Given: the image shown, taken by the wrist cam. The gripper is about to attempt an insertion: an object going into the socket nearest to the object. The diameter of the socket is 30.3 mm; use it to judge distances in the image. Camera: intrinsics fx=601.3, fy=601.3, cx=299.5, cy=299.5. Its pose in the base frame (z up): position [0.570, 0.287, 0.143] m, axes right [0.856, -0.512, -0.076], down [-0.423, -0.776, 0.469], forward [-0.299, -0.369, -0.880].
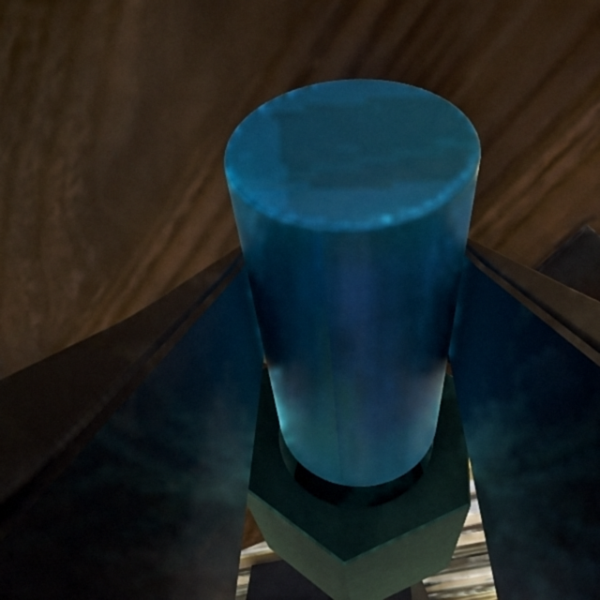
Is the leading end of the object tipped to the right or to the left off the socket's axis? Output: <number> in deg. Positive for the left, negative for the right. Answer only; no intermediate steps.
1
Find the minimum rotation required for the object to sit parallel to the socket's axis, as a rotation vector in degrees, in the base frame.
[4, -2, 1]
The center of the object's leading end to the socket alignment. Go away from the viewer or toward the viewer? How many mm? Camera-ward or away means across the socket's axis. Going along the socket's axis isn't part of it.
Toward, 0.2 mm
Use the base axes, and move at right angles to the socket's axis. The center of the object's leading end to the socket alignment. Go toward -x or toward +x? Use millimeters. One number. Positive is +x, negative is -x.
-0.6
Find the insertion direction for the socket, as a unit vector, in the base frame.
[-0.41, -0.81, -0.42]
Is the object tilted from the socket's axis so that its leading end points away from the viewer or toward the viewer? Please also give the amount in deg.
Toward, 4 deg
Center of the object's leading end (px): [357, 414]
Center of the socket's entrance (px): [355, 430]
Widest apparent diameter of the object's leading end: 156 px
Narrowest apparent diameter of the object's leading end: 136 px
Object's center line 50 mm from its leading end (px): [351, 207]
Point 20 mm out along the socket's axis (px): [351, 379]
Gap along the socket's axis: 6.7 mm
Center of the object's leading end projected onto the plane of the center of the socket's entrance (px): [358, 429]
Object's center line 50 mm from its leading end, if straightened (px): [346, 228]
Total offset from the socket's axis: 0.7 mm
